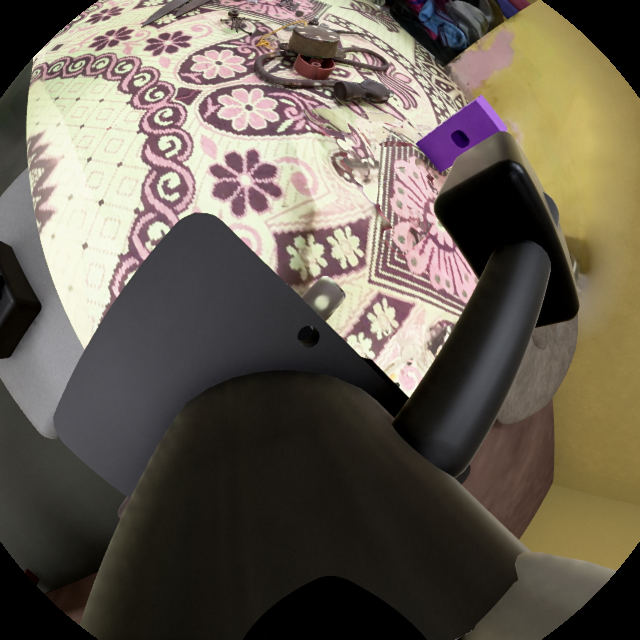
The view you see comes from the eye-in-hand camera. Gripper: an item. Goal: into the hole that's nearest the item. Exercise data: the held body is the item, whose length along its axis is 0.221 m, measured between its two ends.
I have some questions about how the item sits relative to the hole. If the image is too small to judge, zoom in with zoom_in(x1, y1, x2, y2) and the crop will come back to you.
zoom_in(230, 60, 520, 350)
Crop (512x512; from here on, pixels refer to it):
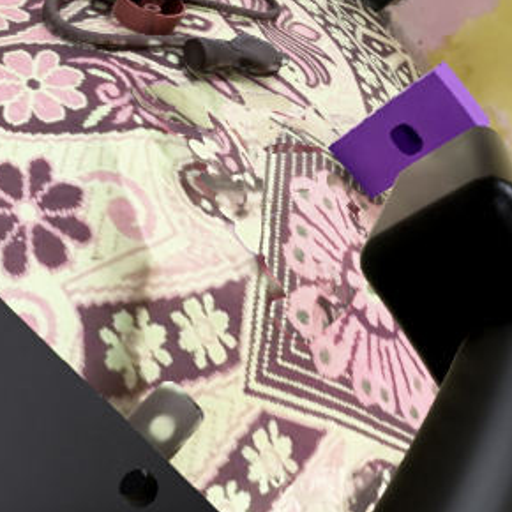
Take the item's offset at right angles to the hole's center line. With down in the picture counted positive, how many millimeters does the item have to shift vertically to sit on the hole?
-12.3 mm
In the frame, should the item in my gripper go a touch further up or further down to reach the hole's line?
up
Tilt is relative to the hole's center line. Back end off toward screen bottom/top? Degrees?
Toward screen bottom, 7°
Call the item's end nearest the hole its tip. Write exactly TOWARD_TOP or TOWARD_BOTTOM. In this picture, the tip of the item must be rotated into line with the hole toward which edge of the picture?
TOWARD_BOTTOM
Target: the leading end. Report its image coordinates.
(185, 398)
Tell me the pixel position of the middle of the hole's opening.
(406, 139)
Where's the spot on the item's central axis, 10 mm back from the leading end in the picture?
(165, 420)
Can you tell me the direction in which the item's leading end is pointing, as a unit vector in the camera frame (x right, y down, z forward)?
[0.66, -0.73, 0.16]
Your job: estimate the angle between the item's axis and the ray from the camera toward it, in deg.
73
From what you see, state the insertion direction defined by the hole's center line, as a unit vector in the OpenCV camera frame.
[0.59, -0.75, 0.29]
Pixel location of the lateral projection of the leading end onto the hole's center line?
(209, 393)
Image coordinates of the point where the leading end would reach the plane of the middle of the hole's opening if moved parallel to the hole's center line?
(388, 149)
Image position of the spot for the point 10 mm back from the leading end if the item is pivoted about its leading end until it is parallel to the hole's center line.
(167, 420)
